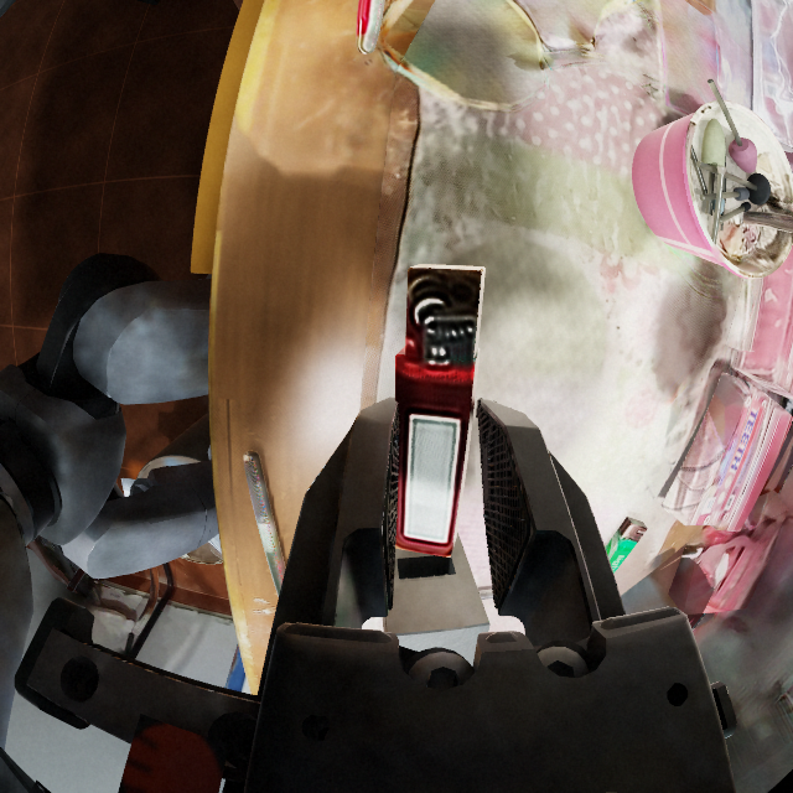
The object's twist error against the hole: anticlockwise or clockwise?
The twist error is clockwise.

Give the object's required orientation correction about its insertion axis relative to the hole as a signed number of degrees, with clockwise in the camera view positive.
-23°

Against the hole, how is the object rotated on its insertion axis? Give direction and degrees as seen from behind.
Clockwise 23°

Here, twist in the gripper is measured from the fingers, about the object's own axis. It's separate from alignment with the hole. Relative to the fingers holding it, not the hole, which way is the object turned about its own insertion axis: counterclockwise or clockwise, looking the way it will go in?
Clockwise

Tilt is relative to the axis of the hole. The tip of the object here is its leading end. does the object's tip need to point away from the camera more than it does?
no

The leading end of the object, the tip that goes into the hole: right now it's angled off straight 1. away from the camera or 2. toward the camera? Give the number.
1

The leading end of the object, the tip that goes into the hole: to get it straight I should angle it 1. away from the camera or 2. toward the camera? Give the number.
2
